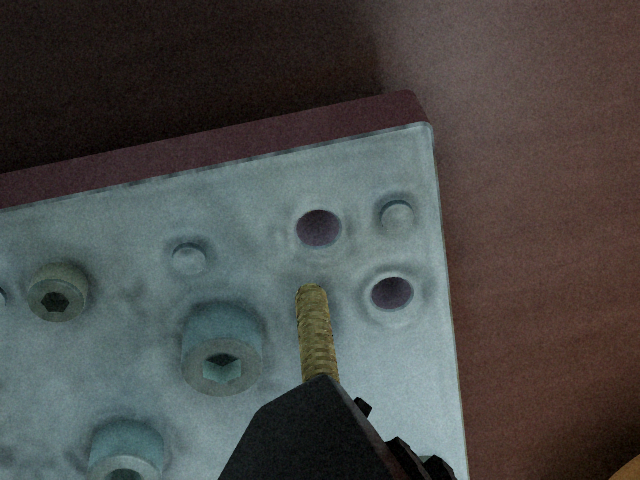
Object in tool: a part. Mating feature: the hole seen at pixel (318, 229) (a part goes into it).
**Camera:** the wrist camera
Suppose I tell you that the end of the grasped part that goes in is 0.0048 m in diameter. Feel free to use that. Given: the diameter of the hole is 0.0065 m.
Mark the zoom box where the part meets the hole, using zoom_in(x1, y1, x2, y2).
zoom_in(180, 170, 450, 440)
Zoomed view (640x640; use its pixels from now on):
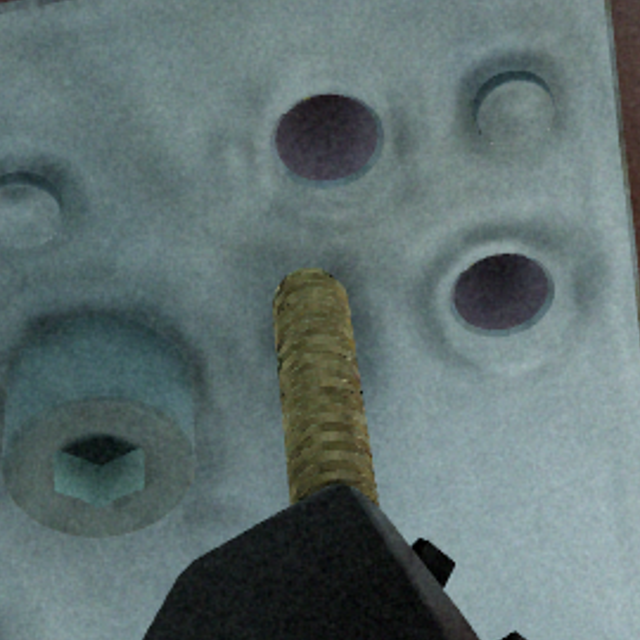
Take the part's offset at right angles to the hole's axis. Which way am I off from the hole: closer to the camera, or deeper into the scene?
Deeper into the scene.
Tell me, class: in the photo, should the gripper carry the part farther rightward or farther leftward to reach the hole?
It should carry it farther rightward.
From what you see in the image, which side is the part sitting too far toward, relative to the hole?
The left
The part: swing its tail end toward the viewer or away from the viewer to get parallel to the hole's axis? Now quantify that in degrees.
2° away
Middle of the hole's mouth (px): (327, 141)
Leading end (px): (309, 289)
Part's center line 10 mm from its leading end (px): (321, 388)
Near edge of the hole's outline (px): (320, 97)
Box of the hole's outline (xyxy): [275, 97, 377, 183]
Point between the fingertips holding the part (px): (374, 638)
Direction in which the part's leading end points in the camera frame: [-0.08, -0.53, 0.84]
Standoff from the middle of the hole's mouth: 4 mm
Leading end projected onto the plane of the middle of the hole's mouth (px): (304, 256)
